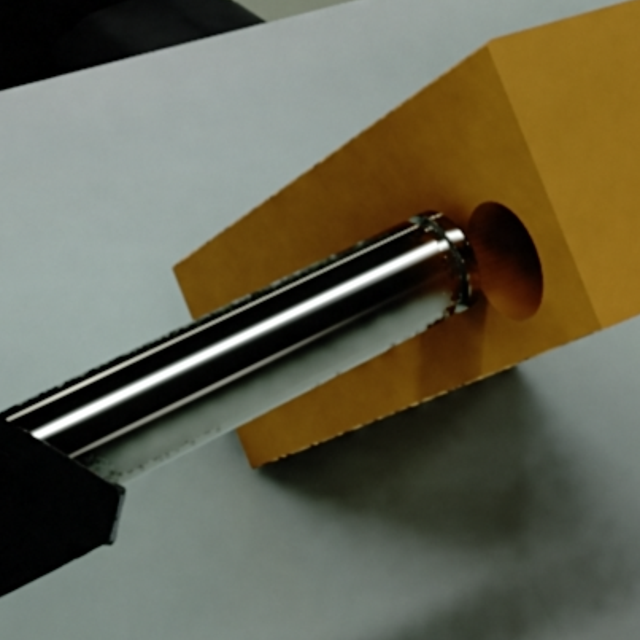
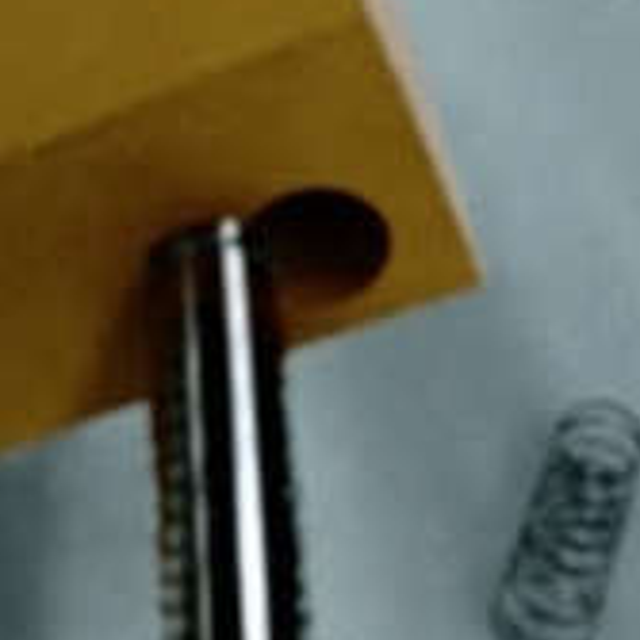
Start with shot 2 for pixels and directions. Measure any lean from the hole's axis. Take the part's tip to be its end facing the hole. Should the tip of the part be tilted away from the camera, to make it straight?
Yes

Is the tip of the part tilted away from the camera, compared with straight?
No

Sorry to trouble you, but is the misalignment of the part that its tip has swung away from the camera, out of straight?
No

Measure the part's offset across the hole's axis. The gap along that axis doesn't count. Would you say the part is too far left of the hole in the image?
Yes

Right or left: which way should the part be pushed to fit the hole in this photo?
It should be pushed to the right.

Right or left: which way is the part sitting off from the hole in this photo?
left
